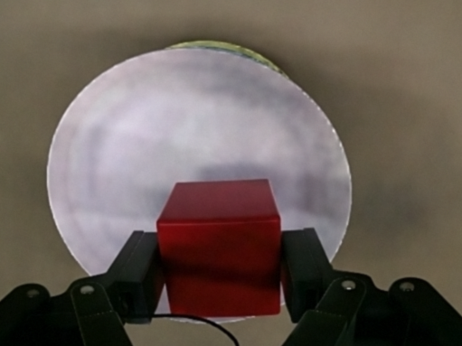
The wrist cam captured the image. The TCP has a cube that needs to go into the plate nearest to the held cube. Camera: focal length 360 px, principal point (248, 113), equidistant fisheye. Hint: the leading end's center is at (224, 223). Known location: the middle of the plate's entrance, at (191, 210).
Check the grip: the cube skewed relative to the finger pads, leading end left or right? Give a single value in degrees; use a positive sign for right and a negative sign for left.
-1

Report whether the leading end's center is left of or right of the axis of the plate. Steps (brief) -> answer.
Leading end at (224, 223), plate at (191, 210)
Gap along the axis ≈ 15.8 mm
Pushed straight in, it lands at (225, 209)
Its miss has a component of 32.9 px right
Scale that way ≈ 1.74 px/mm
Offset = 32.9 / 1.74 = 18.9 mm
Answer: Right

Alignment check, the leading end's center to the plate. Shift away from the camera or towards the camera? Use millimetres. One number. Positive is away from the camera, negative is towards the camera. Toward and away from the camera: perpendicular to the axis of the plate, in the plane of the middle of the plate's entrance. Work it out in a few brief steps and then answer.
Leading end at (224, 223), plate at (191, 210)
Gap along the axis ≈ 15.8 mm
Pushed straight in, it lands at (225, 209)
Its miss has a component of 6.2 px towards the camera
Scale that way ≈ 1.5 px/mm
Offset = 6.2 / 1.5 = 4.1 mm
Answer: 4.1

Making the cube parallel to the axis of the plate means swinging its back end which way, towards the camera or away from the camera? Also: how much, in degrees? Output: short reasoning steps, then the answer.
If it were straight, the cube would be seen about 31° from end-on
It's seen about 25° from end-on
Its back end leans 31 - 25 = 6° towards the camera, so its leading end points away from the camera
Answer: Away, 6°
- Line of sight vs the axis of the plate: 30°
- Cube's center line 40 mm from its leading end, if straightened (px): (221, 269)
